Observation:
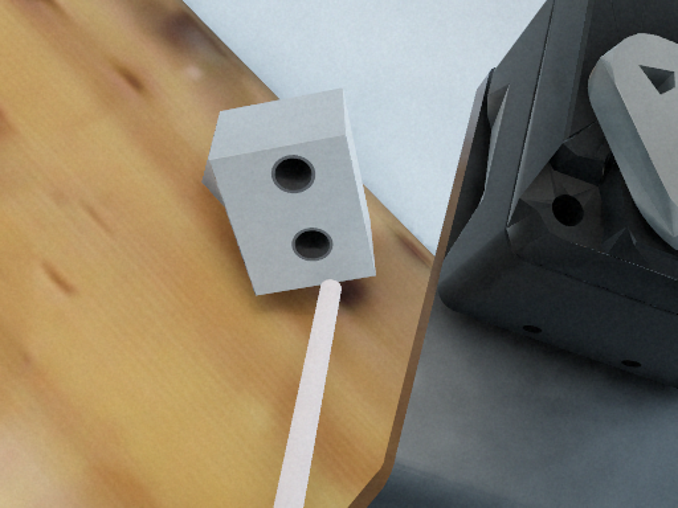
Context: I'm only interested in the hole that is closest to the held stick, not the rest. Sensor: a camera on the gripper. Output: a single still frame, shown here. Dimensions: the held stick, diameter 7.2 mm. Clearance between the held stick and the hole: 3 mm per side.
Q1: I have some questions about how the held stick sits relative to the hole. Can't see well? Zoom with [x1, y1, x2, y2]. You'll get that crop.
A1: [260, 160, 430, 330]
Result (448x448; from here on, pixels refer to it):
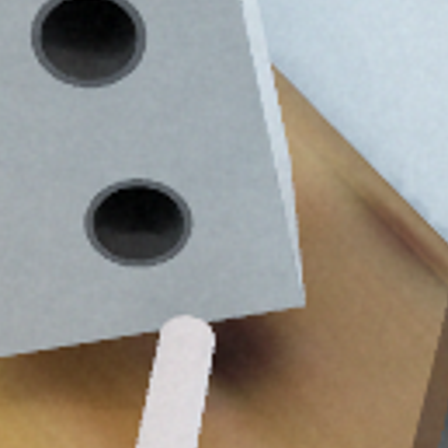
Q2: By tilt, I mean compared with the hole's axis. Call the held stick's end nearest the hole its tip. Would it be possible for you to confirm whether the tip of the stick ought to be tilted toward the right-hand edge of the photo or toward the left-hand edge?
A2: It ought to be tilted toward the left-hand edge.
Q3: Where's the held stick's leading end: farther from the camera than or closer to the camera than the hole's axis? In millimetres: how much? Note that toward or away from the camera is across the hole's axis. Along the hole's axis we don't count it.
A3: 1.7 mm closer
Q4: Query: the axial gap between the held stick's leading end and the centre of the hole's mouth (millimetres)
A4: 27.5
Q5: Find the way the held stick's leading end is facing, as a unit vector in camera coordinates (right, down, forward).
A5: [0.11, -0.58, 0.81]
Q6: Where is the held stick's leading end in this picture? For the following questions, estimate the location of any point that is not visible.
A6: [187, 335]
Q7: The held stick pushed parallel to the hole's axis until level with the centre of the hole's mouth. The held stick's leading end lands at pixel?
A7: [185, 214]
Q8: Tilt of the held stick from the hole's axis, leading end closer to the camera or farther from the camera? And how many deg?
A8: 1° farther
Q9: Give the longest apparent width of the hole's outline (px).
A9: 91
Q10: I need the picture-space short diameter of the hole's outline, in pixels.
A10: 74
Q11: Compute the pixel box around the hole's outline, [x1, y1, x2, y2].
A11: [93, 186, 183, 260]
